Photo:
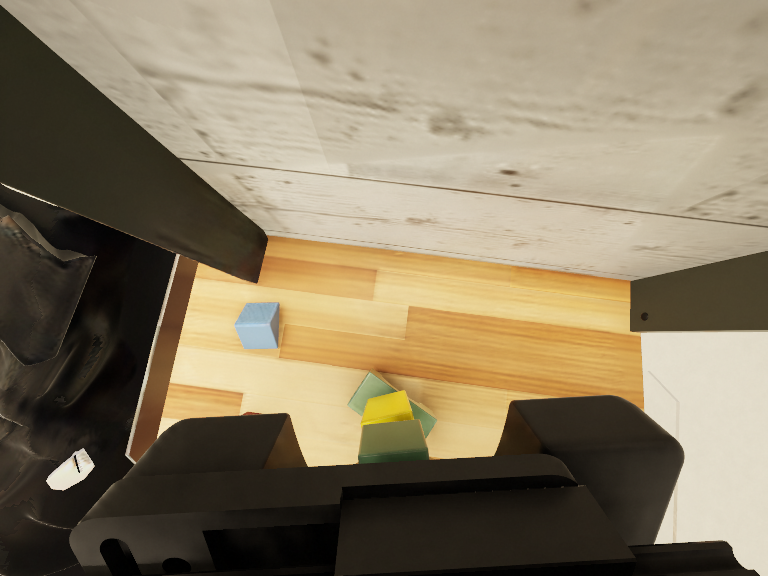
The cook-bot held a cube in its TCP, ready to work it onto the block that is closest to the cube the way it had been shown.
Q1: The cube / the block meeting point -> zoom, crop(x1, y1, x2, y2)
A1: crop(310, 380, 450, 520)
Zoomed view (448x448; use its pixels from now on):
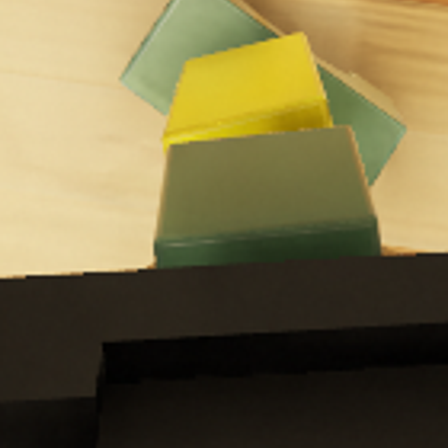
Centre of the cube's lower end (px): (267, 223)
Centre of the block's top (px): (262, 204)
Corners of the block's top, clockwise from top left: (159, 135), (325, 95), (368, 273), (197, 316)
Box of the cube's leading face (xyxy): [166, 121, 369, 325]
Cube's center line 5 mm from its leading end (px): (269, 240)
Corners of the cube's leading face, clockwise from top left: (166, 140), (351, 121), (369, 306), (183, 325)
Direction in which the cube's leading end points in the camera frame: [-0.01, 0.01, 1.00]
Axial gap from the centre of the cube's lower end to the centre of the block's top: 8 mm
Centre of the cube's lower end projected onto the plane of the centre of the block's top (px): (266, 205)
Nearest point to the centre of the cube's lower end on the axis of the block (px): (263, 221)
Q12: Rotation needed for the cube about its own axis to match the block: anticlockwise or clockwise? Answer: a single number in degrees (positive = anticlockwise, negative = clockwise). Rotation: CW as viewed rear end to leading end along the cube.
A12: 8
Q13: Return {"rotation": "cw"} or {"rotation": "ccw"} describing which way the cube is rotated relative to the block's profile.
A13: {"rotation": "cw"}
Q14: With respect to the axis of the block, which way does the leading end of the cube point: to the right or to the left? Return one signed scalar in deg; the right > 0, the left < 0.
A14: -1
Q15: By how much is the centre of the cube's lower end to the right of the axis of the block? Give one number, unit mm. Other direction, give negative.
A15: 1
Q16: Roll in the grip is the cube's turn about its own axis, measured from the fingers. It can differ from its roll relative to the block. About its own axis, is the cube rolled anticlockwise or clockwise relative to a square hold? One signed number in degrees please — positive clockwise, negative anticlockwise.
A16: -3
